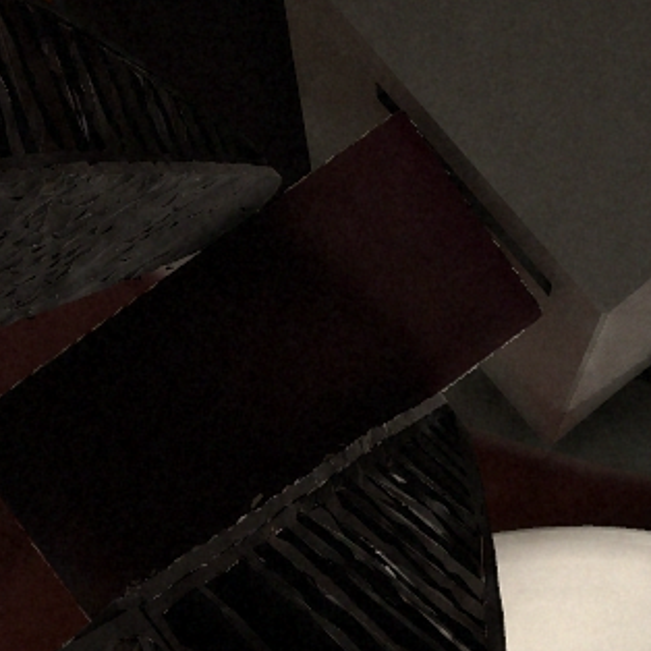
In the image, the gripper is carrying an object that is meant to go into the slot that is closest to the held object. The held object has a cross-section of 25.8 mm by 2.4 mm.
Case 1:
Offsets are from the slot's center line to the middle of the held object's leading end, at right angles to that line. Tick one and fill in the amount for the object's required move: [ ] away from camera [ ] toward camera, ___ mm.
Away from camera, 5.4 mm
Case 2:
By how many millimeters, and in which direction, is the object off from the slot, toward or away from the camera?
5.4 mm toward the camera
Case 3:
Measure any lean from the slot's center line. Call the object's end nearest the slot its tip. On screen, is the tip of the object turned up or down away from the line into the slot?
down
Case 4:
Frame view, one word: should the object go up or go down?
up
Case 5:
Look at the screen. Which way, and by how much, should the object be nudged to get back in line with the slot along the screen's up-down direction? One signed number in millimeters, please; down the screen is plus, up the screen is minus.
-2.6 mm
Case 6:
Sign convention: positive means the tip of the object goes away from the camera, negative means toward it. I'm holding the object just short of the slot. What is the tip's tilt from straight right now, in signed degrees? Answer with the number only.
4
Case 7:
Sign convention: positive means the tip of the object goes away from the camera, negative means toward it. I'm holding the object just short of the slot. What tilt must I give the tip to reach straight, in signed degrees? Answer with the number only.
-4
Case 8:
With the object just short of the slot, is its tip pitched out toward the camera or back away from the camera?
Back away from the camera
